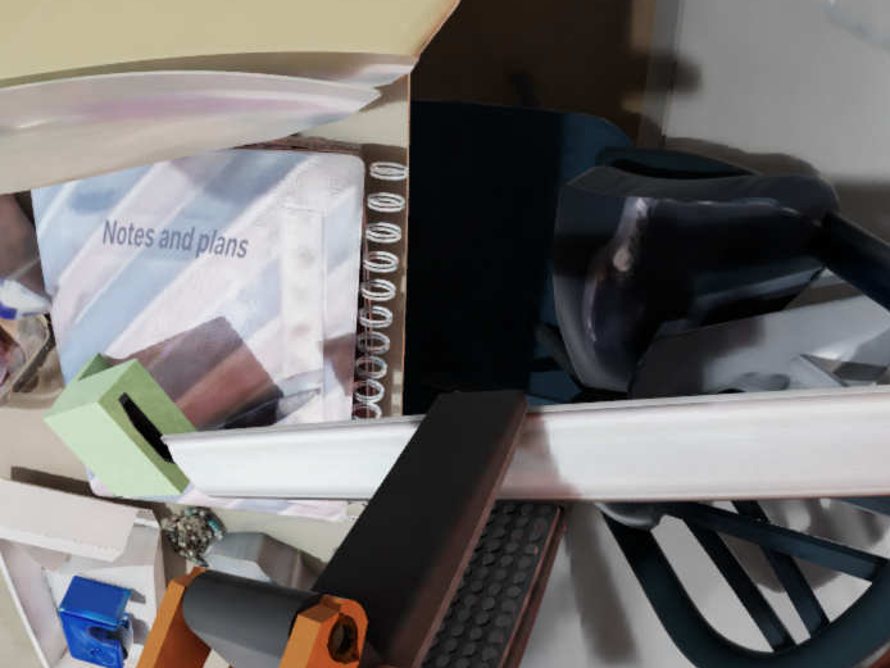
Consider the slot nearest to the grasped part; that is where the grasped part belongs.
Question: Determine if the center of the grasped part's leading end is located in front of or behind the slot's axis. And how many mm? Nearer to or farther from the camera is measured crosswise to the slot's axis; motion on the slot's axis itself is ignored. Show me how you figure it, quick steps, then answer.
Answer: Leading end at [185, 469], slot at [151, 434]
Gap along the axis ≈ 30.5 mm
Pushed straight in, it lands at [143, 473]
Its miss has a component of 12.9 px toward the viewer
Scale that way ≈ 2.18 px/mm
Offset = 12.9 / 2.18 = 5.9 mm
So: 5.9 mm in front

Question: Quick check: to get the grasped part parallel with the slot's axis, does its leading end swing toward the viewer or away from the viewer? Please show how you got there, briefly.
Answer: If it were straight, the grasped part would be seen about 33° from end-on
It's seen about 39° from end-on
Its back end leans 39 - 33 = 6° away from the viewer, so its leading end points toward the viewer
So: Away

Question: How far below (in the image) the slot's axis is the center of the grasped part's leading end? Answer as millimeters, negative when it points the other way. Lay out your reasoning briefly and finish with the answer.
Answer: Leading end at [185, 469], slot at [151, 434]
Gap along the axis ≈ 30.5 mm
Pushed straight in, it lands at [143, 473]
Its miss has a component of 37.0 px toward the bottom of the picture
Scale that way ≈ 2.56 px/mm
Offset = 37.0 / 2.56 = 14.5 mm
So: 14.5

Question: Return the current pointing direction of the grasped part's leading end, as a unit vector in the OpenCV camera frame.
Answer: [-0.80, 0.04, 0.59]

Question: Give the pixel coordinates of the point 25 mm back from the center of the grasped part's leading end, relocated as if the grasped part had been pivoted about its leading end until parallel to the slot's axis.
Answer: [228, 466]
